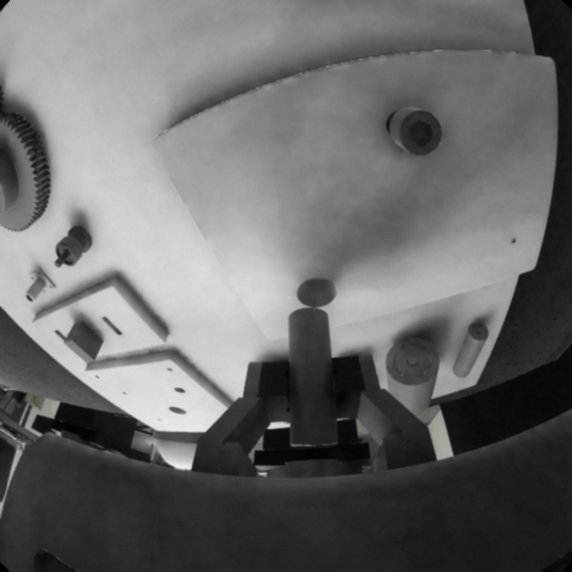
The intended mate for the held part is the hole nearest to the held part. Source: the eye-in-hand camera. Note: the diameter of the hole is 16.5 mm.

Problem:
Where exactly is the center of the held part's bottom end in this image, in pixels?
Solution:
(308, 316)

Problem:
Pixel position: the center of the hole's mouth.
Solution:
(317, 293)

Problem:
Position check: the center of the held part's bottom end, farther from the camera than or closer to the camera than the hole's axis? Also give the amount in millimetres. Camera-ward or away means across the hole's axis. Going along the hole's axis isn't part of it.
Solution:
1.9 mm farther

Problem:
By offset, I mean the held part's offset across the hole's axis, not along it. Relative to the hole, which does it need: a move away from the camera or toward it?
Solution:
toward

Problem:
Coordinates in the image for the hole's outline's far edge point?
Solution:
(318, 307)

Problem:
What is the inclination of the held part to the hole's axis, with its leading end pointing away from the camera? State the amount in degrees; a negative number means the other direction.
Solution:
-14

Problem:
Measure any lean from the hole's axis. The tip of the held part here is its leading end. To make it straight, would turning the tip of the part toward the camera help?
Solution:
No

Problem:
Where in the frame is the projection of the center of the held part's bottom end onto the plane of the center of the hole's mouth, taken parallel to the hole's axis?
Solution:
(306, 297)

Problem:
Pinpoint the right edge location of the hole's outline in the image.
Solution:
(336, 291)

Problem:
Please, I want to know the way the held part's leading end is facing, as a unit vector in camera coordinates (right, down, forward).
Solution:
[-0.01, -0.83, 0.56]

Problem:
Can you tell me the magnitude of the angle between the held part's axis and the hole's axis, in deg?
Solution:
14
